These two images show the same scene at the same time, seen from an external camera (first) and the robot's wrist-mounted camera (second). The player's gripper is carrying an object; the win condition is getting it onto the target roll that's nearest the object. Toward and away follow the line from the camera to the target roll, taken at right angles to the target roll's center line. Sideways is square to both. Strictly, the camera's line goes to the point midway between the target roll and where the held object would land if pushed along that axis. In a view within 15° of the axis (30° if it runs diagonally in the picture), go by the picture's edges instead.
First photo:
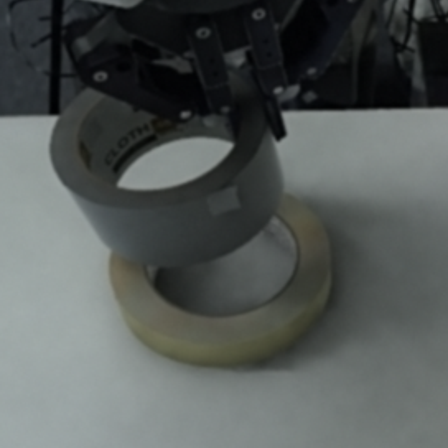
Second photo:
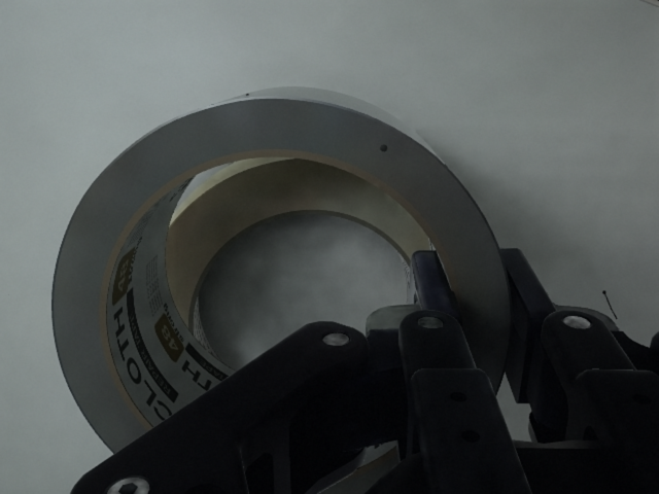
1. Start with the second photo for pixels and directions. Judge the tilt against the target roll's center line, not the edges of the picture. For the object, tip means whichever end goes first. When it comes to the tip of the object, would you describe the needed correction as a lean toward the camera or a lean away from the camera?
Toward
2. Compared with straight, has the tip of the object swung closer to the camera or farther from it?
farther
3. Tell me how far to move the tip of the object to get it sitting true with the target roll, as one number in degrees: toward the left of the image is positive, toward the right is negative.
8.2°
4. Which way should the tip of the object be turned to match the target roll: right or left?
Left
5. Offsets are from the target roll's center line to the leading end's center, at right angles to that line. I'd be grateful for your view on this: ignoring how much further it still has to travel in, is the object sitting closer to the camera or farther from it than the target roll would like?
closer
